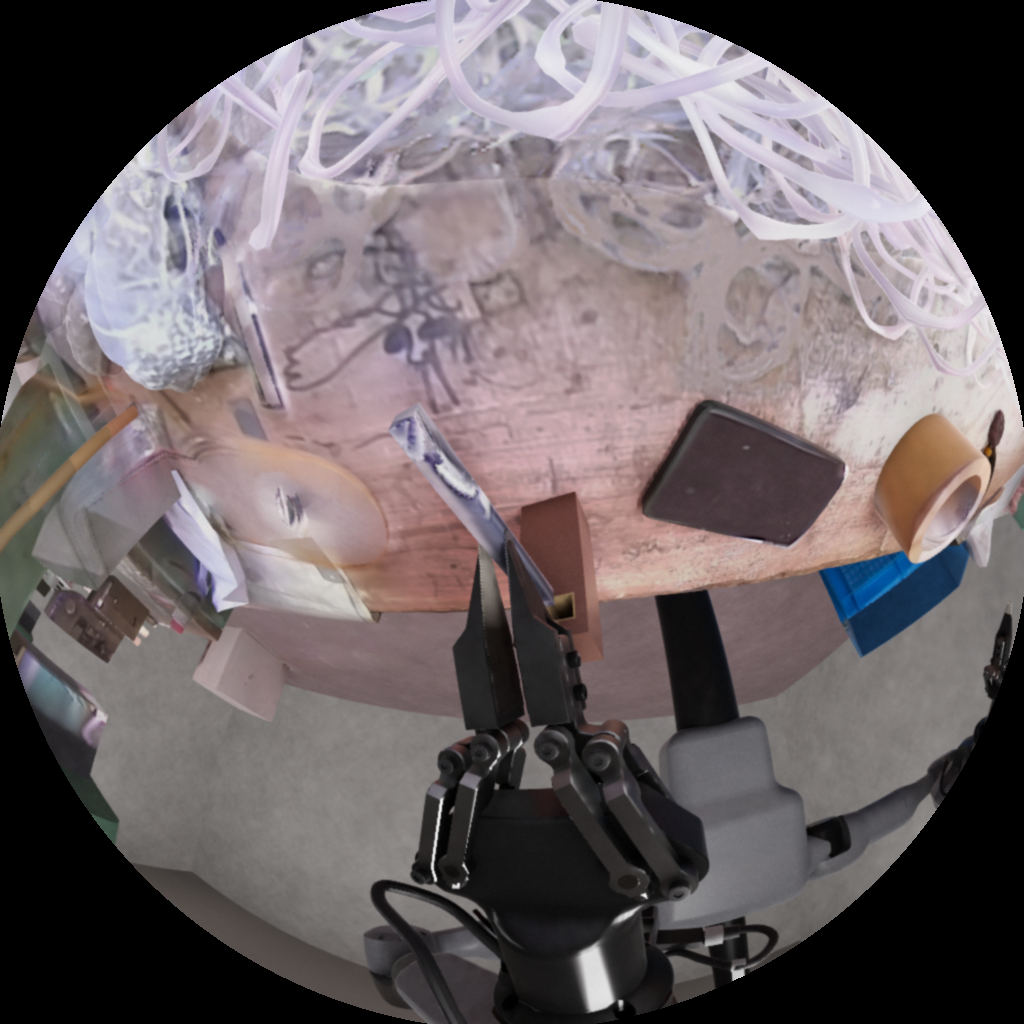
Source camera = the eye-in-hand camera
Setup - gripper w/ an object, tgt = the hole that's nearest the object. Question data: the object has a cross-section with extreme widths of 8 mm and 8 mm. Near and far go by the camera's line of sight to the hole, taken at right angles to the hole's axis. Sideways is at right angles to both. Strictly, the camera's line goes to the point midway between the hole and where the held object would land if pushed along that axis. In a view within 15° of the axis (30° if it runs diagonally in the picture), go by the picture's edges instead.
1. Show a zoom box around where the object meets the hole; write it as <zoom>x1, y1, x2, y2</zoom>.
<zoom>490, 540, 590, 640</zoom>
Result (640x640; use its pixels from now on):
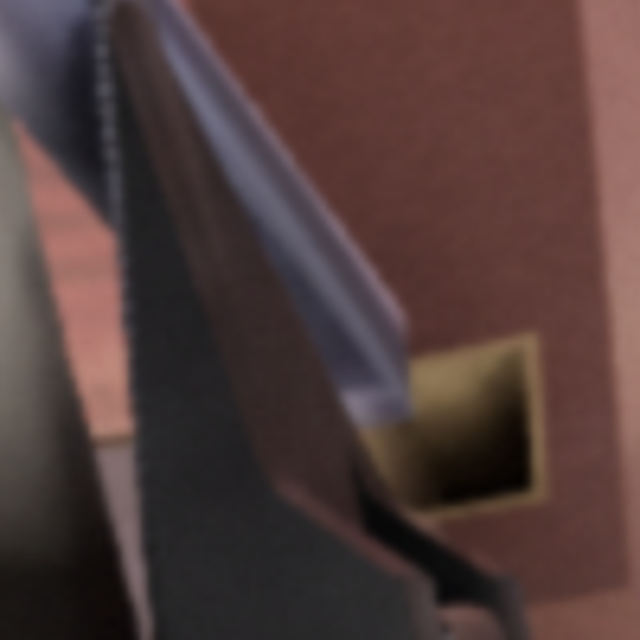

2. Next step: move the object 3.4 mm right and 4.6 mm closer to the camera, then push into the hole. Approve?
Not yet. Swing the object's rear end 3° right, pivoting on its leading end. Roll it 3° clockwise, as seen from its rear end. Then make that move, and push it straight in.

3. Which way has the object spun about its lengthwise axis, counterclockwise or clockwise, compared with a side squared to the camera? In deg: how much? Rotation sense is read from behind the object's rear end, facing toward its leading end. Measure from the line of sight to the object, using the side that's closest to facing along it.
Clockwise, 28°

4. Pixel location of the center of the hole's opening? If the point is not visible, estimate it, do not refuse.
[447, 433]

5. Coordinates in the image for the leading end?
[352, 381]

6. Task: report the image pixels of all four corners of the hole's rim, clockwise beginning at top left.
[366, 379], [525, 346], [533, 490], [366, 522]

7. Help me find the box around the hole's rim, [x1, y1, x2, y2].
[366, 346, 533, 522]

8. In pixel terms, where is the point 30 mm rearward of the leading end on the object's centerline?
[153, 129]

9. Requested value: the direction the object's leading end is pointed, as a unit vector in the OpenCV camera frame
[0.44, 0.64, 0.63]

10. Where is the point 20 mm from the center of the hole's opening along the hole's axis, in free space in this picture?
[342, 266]

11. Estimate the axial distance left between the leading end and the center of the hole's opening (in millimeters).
4.4 mm

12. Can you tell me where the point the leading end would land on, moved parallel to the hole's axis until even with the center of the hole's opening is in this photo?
[374, 414]
